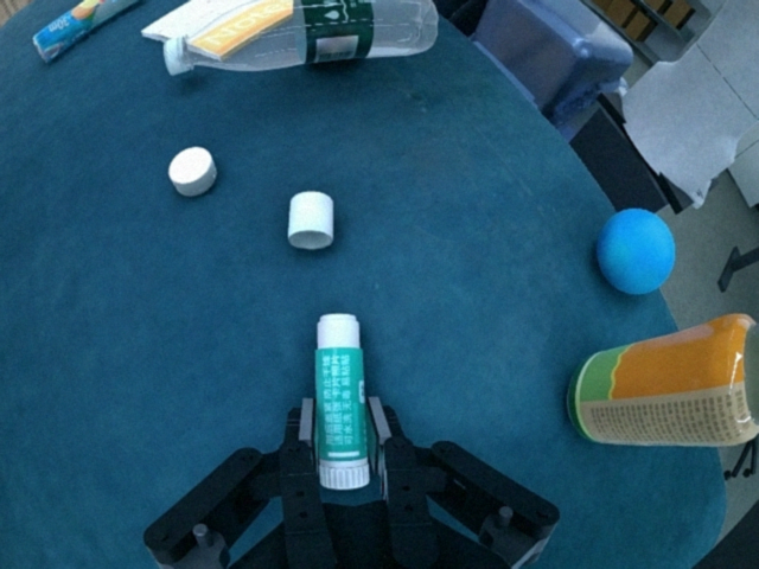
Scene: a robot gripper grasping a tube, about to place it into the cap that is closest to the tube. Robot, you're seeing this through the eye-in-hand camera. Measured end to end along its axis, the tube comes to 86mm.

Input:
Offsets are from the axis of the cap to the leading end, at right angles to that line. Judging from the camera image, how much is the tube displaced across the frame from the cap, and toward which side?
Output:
15.0 mm toward the right
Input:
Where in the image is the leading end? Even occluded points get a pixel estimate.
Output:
(337, 317)
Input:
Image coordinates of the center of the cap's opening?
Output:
(310, 240)
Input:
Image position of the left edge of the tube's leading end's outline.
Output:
(320, 317)
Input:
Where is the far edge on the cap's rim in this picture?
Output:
(310, 248)
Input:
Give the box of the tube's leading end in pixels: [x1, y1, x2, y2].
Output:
[320, 313, 355, 321]
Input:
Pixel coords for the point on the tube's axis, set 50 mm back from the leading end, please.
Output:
(341, 415)
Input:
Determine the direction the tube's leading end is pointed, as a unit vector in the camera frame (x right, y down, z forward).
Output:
[-0.05, -0.95, 0.30]
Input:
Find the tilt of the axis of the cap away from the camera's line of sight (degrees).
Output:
65°
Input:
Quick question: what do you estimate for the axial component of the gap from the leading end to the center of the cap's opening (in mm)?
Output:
43.9 mm
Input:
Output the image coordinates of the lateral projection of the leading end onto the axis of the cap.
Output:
(309, 317)
